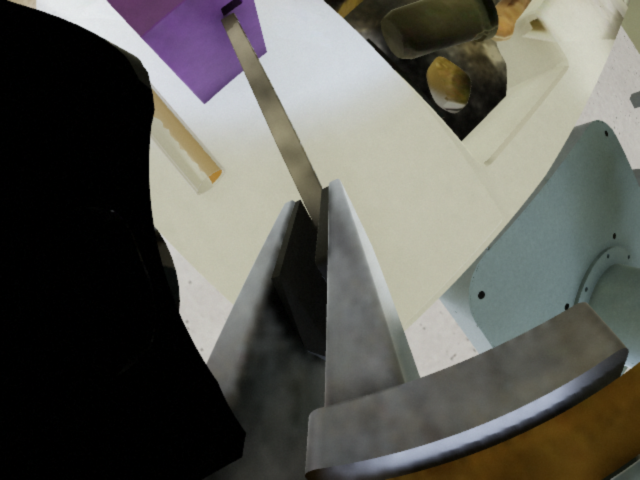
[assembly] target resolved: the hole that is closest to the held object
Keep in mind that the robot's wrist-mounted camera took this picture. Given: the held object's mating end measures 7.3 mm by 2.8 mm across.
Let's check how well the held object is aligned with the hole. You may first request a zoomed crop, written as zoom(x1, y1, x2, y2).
zoom(180, 0, 300, 120)
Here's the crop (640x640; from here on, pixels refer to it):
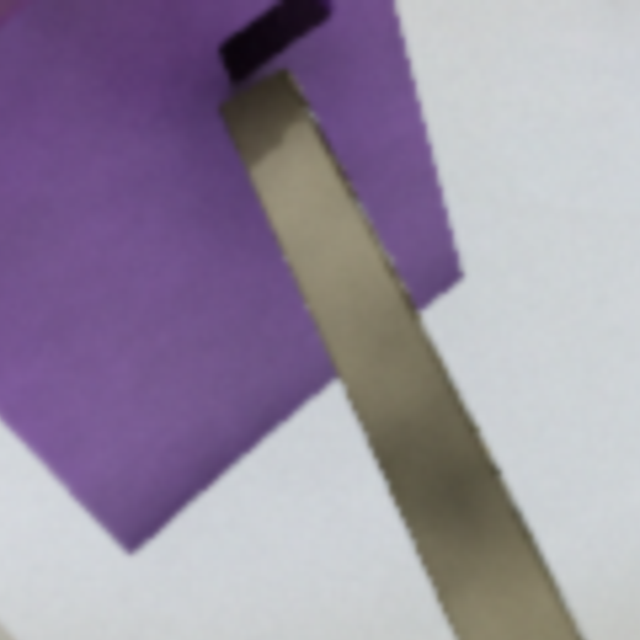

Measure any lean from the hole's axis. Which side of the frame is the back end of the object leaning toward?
Left

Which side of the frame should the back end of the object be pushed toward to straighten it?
Right

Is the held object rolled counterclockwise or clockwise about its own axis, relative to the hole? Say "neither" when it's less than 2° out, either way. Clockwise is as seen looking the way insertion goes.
counterclockwise

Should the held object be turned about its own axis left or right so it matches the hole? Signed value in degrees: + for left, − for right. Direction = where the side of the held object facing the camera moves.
-12.0

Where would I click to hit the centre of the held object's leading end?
[256, 92]

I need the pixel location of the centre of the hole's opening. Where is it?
[277, 29]

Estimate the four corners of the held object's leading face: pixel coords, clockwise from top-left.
[215, 105], [283, 64], [297, 80], [229, 120]

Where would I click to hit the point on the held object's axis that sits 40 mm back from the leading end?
[450, 495]

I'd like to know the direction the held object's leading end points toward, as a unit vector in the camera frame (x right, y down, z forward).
[-0.42, -0.90, -0.11]

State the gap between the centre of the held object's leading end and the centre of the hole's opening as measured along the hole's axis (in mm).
2.2 mm

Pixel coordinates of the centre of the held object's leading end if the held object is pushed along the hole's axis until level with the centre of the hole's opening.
[240, 79]

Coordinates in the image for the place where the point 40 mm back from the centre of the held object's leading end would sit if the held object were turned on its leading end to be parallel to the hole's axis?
[597, 399]
